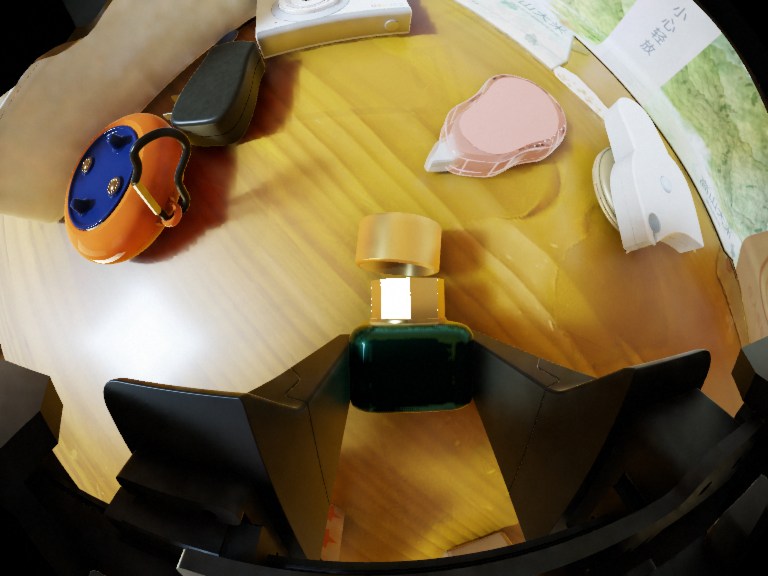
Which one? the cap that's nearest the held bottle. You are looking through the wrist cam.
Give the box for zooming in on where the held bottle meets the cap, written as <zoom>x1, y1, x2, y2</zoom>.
<zoom>300, 230, 510, 440</zoom>
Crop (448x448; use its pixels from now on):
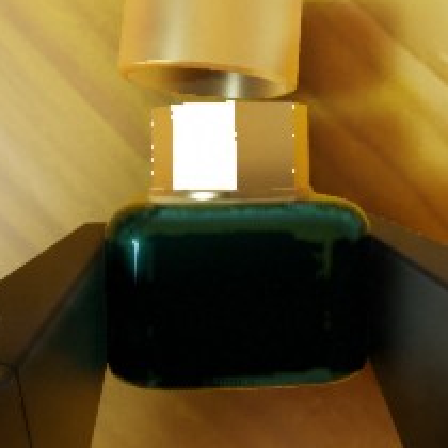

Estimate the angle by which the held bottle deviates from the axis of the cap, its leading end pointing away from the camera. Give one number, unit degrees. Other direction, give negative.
-2.9

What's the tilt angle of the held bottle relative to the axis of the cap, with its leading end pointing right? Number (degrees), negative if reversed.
-5.9

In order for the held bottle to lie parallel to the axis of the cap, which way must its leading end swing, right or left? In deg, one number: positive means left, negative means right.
-5.9

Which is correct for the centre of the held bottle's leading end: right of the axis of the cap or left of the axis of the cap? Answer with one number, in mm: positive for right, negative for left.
+4.2

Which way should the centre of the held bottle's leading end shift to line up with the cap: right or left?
left

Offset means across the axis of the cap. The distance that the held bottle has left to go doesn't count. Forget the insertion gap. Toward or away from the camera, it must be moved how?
Away from the camera

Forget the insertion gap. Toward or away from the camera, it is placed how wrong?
Too much toward the camera
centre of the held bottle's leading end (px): (229, 104)
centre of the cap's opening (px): (206, 84)
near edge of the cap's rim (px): (206, 68)
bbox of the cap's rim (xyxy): [127, 67, 284, 97]
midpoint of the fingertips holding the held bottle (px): (216, 250)
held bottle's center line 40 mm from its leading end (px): (231, 345)
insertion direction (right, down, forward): [0.09, -0.99, 0.11]
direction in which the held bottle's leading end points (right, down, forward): [-0.01, -1.00, 0.06]
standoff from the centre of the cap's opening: 3.7 mm
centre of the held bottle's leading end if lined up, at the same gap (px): (204, 105)
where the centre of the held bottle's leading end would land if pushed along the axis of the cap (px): (231, 82)
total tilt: 6.6 deg
